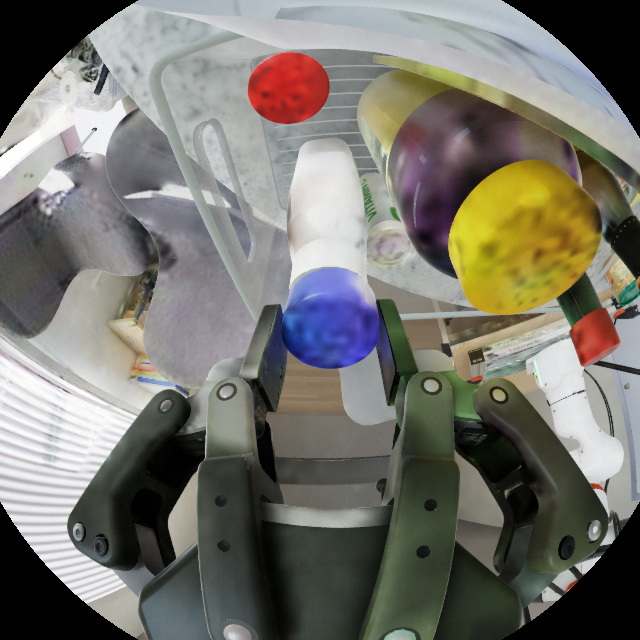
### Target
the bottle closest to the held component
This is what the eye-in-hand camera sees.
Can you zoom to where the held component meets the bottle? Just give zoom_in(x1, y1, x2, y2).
zoom_in(240, 180, 420, 360)
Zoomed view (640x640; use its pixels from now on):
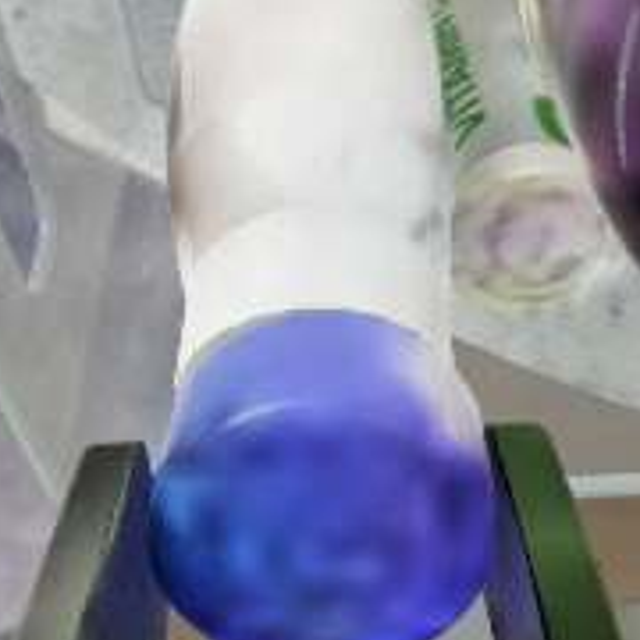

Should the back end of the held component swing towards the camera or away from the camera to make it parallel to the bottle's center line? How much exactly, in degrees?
18.2° away

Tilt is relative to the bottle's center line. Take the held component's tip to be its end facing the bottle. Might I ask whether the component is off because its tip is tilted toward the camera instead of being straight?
No

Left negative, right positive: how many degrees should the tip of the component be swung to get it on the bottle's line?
-1.8°

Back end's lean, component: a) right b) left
b

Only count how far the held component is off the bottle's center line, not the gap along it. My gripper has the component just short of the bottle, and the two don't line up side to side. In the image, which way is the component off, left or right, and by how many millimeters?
Right, 0.8 mm

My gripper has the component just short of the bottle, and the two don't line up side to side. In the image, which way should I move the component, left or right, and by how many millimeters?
Left, 0.8 mm
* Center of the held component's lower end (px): x=324, y=460
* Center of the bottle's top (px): x=316, y=411
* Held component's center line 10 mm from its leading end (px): x=323, y=514
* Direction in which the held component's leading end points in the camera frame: [0.05, -0.64, 0.77]
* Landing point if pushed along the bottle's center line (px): x=323, y=413
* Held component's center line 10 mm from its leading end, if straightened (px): x=326, y=532
